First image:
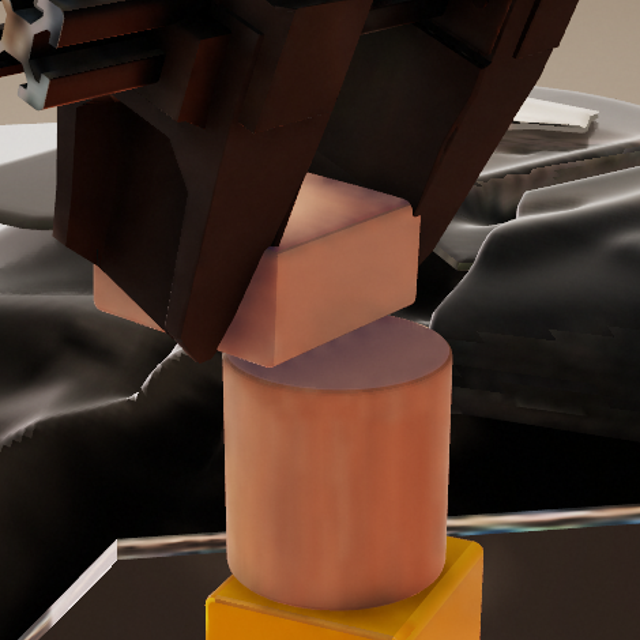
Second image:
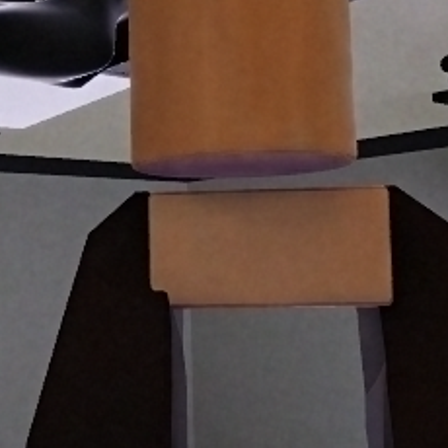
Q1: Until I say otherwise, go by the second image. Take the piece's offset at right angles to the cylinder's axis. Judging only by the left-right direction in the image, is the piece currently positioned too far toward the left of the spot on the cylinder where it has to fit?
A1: No
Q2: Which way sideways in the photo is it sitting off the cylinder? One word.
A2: right
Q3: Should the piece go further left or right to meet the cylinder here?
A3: left
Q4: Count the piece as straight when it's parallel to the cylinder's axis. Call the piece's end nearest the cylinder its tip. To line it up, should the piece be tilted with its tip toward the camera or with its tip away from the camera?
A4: Tilt it 3° with its tip toward the camera.
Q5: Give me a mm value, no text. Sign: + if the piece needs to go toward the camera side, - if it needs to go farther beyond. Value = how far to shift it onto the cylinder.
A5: 11
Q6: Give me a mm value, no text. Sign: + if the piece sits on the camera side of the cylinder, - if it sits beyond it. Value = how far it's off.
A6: -11
